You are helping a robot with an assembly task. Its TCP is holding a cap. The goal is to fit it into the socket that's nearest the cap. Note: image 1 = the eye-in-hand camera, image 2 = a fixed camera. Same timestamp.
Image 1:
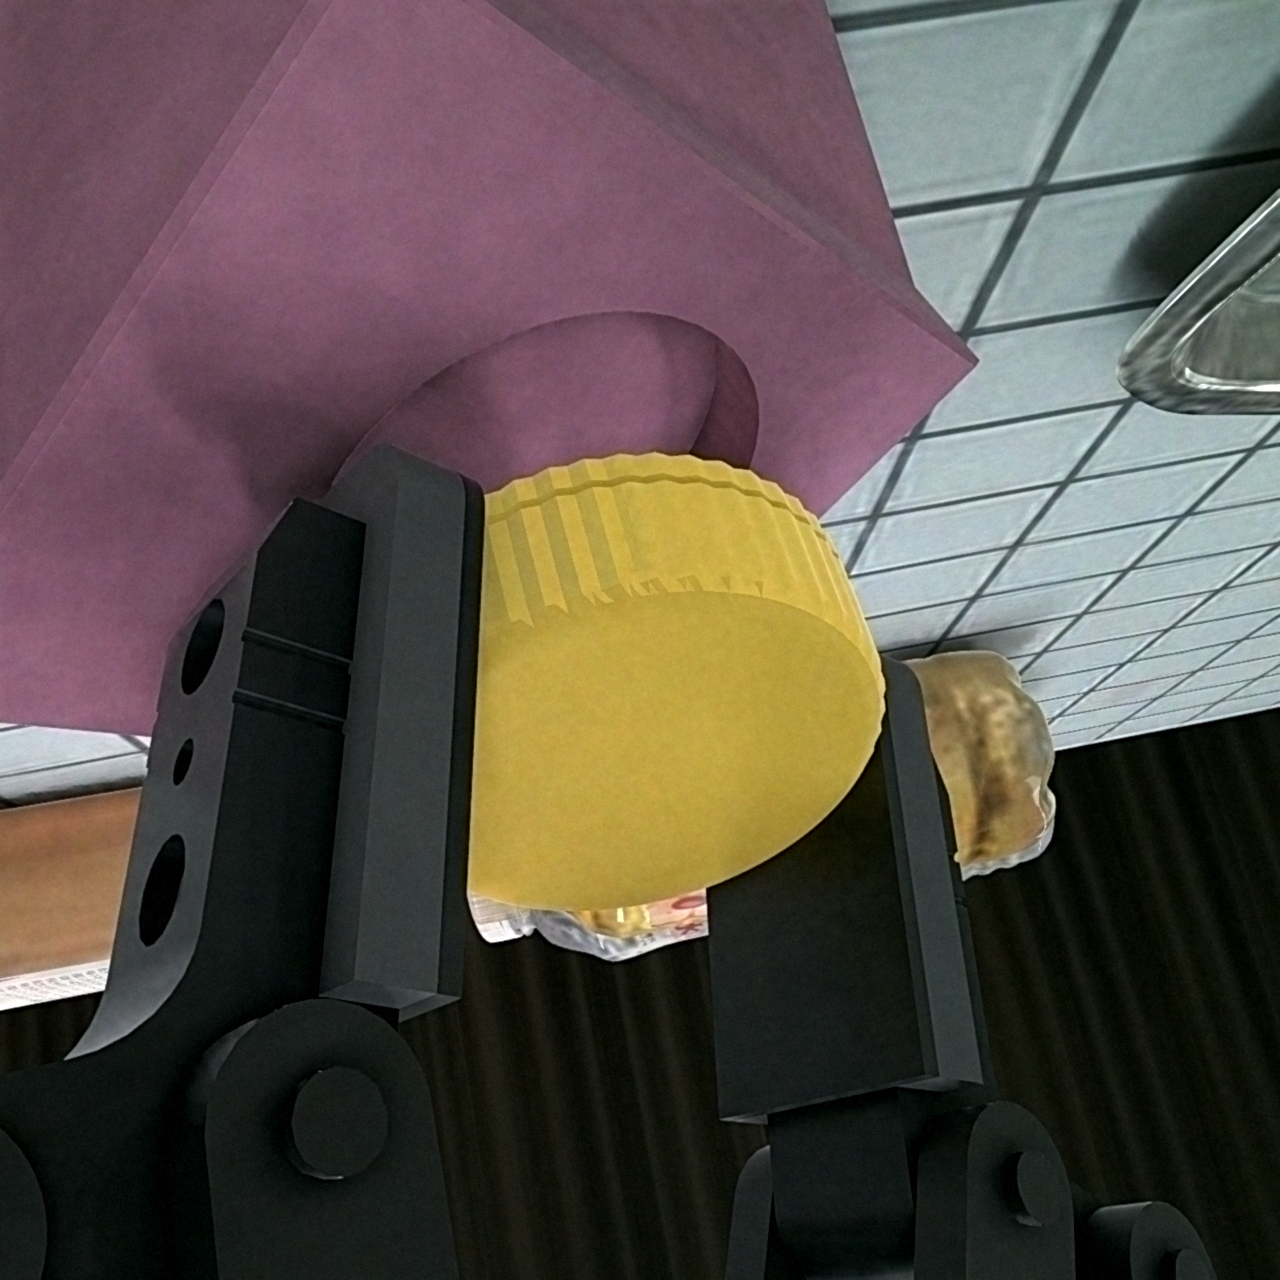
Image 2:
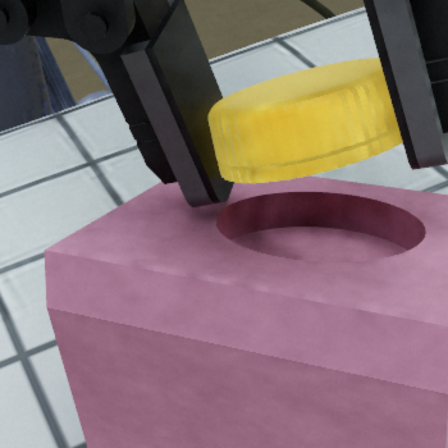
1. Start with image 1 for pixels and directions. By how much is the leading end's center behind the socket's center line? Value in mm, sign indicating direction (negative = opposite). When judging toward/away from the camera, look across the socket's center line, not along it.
0
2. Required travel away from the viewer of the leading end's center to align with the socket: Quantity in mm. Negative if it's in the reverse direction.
0
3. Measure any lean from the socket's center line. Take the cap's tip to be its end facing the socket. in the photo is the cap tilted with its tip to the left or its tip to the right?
right
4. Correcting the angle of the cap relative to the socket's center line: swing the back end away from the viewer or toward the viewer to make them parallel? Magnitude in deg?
13° away
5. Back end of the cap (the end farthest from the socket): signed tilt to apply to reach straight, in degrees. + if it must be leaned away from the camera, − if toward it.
13°
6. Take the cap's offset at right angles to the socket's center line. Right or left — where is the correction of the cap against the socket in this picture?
Right
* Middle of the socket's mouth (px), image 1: [547, 508]
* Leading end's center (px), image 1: [609, 645]
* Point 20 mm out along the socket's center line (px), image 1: [646, 682]
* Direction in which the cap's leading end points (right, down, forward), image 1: [-0.21, -0.71, 0.67]
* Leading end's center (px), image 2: [317, 150]
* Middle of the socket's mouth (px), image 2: [319, 223]
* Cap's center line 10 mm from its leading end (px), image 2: [305, 101]
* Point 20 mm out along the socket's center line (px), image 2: [324, 127]
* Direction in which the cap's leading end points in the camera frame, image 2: [0.26, 0.94, 0.23]
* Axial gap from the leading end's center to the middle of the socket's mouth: 16 mm
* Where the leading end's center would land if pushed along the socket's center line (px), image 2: [314, 223]
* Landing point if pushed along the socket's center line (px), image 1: [534, 512]
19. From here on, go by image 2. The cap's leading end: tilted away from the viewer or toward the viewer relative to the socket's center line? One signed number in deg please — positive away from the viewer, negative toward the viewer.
-2
